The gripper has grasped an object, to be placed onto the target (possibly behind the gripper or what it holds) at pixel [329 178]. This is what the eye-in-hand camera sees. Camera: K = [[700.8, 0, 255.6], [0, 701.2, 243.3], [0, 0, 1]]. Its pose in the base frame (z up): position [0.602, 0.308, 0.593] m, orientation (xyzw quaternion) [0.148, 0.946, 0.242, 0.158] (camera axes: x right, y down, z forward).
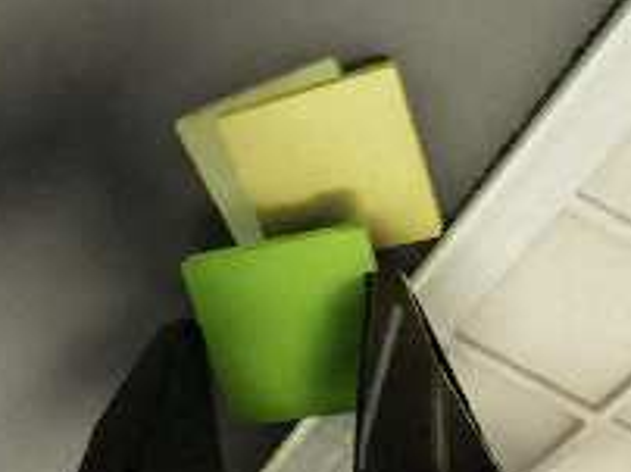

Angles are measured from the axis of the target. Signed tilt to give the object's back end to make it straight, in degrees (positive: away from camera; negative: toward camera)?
+11°
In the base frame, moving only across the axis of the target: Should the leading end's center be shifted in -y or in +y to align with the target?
-y
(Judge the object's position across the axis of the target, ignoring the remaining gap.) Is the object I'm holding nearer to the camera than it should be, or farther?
It's farther than it should be.
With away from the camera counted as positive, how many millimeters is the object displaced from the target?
17 mm
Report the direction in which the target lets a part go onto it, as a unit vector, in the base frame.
[0.00, 0.00, -1.00]
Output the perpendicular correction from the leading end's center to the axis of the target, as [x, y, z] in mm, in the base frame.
[-8.1, -15.5, 0.0]
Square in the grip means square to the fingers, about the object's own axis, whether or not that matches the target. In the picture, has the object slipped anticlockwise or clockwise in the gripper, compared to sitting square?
clockwise
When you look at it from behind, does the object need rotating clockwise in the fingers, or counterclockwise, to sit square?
counterclockwise
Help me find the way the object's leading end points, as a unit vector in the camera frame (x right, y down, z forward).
[0.27, -0.31, 0.91]
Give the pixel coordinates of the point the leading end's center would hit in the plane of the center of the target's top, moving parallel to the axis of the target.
(312, 275)
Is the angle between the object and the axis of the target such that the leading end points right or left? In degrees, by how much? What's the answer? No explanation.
Right, 5°
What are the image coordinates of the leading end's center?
(297, 325)
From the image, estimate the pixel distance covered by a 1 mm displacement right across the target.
6.9
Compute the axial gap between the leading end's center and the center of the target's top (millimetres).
13 mm
